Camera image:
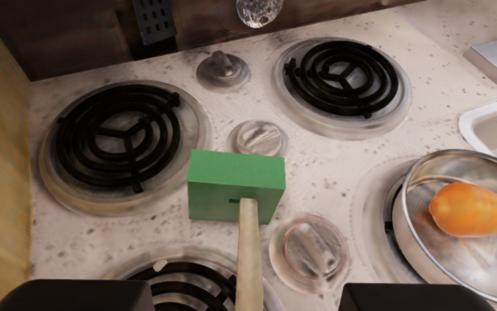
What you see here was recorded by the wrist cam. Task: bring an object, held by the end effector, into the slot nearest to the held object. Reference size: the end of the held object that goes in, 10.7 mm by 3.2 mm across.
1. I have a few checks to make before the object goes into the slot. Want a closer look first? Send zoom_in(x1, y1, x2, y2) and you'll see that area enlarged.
zoom_in(200, 160, 300, 260)
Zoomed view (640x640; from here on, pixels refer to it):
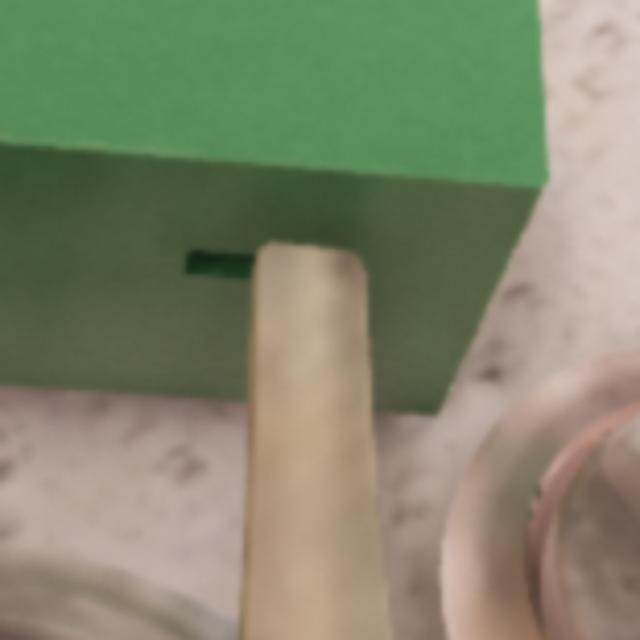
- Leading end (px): [308, 256]
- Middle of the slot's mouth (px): [249, 267]
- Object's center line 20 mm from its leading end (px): [305, 445]
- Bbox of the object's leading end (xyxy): [252, 241, 364, 270]
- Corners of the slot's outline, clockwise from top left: [187, 249], [317, 260], [310, 283], [183, 274]
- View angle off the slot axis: 63°
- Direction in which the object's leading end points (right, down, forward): [0.01, -0.73, 0.68]
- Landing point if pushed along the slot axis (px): [308, 235]
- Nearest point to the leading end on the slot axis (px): [249, 287]
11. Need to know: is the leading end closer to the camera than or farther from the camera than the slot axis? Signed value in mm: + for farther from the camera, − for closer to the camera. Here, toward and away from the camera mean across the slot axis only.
-7.0
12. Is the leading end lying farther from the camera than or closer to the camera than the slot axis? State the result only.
Closer
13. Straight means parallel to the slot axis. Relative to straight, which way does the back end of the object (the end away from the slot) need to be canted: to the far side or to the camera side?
Far side
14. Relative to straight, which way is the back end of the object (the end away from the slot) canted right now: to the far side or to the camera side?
Camera side
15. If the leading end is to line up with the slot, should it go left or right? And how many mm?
5.6 mm left
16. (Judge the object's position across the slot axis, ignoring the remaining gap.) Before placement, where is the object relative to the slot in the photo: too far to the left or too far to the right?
It's too far to the right.
